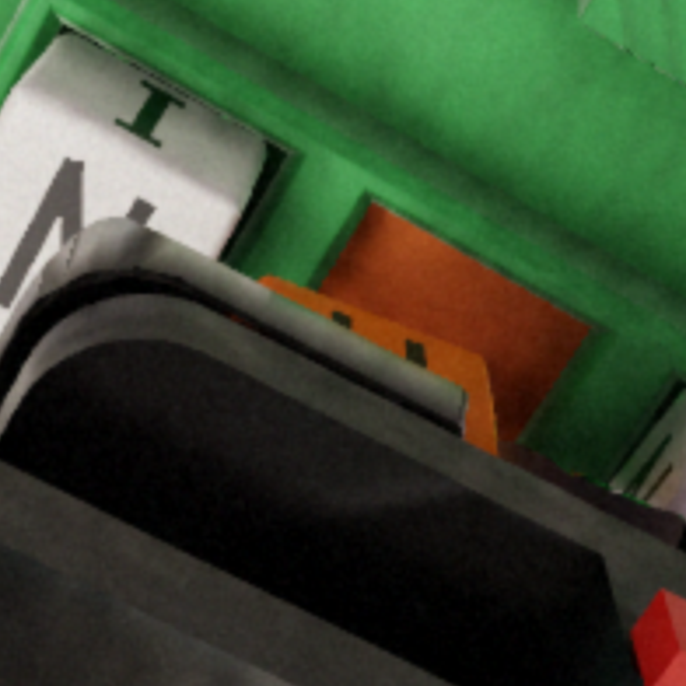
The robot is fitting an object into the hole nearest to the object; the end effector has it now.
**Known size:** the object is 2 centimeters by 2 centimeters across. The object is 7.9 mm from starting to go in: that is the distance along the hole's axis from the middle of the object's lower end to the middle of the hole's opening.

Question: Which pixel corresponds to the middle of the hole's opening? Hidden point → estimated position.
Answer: (417, 378)
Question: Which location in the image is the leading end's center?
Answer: (327, 415)
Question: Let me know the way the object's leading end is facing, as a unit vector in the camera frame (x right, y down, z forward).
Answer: [0.05, -0.44, 0.90]
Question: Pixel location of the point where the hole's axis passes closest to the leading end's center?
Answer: (411, 412)
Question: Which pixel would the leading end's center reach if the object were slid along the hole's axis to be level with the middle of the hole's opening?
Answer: (336, 381)
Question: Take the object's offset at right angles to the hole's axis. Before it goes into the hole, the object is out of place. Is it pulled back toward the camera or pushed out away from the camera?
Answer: Pushed out
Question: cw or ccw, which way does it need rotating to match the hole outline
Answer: cw
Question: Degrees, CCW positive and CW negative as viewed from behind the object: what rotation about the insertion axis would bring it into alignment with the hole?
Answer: -7°
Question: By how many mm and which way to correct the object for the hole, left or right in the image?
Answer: 6.6 mm right
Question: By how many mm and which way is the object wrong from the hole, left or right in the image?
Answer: 6.6 mm left
